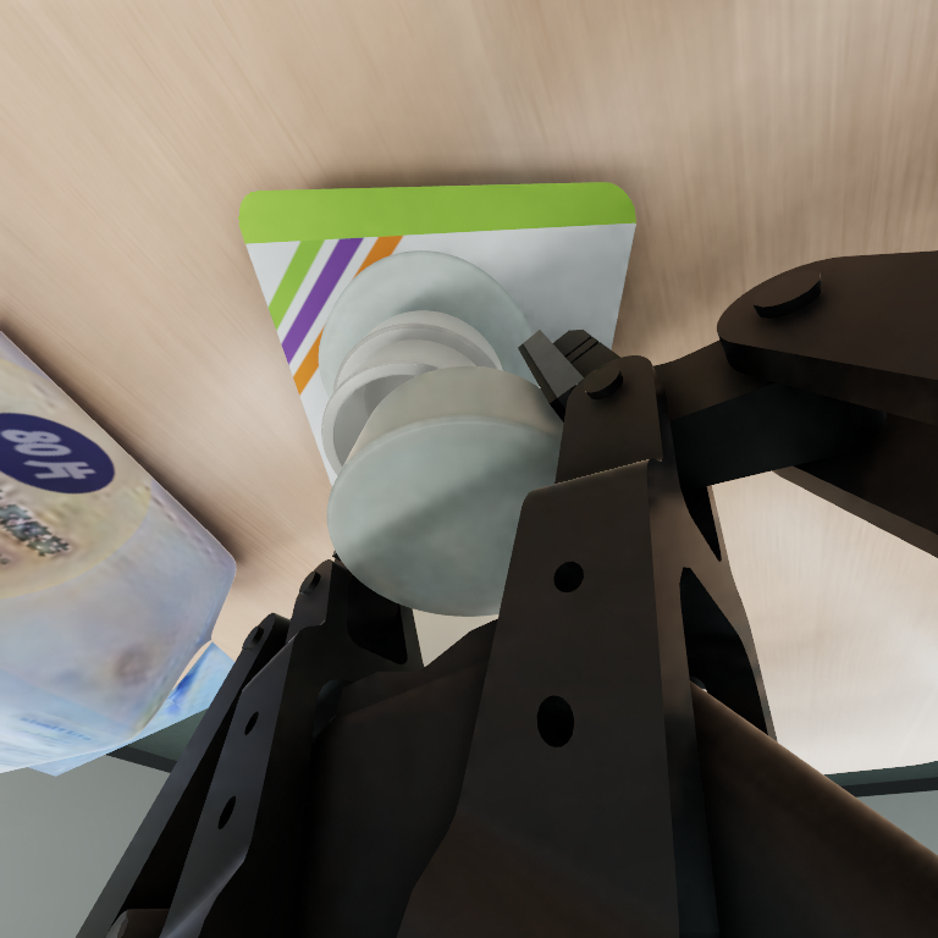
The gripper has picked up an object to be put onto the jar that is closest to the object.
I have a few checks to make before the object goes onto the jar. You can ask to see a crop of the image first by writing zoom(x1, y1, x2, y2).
zoom(260, 200, 770, 710)
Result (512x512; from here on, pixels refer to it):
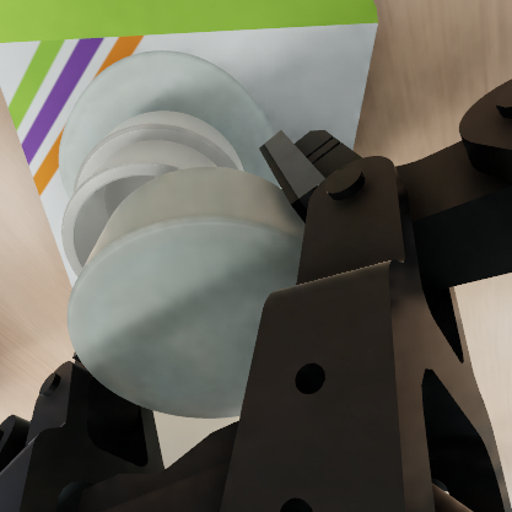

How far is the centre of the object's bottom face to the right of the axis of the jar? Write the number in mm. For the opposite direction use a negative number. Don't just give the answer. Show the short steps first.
Leading end at [209, 273], jar at [152, 252]
Gap along the axis ≈ 1.9 mm
Pushed straight on, it lands at [209, 268]
Its miss has a component of 58.1 px right
Scale that way ≈ 4.03 px/mm
Offset = 58.1 / 4.03 = 14.4 mm
So: 14.4

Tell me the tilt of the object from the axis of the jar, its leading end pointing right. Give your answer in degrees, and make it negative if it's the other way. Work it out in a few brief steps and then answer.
Leading end at [209, 273]
20 mm back along its center line: [209, 332]
If it were straight, that would be at [207, 331]
The difference has a component of 1.7 px right
At about 5.01 px/mm, that's 1.7 / 5.01 = 0.3 mm
Its back end leans asin(0.3 / 20) = 1° that way, so its leading end points left
So: -1

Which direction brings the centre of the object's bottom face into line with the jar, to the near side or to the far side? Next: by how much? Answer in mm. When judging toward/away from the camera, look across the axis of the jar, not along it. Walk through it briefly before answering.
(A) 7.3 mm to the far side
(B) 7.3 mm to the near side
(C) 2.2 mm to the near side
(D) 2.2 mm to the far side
Leading end at [209, 273], jar at [152, 252]
Gap along the axis ≈ 1.9 mm
Pushed straight on, it lands at [209, 268]
Its miss has a component of 7.5 px to the far side
Scale that way ≈ 3.34 px/mm
Offset = 7.5 / 3.34 = 2.2 mm
So: C
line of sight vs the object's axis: 36°
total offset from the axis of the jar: 14.6 mm
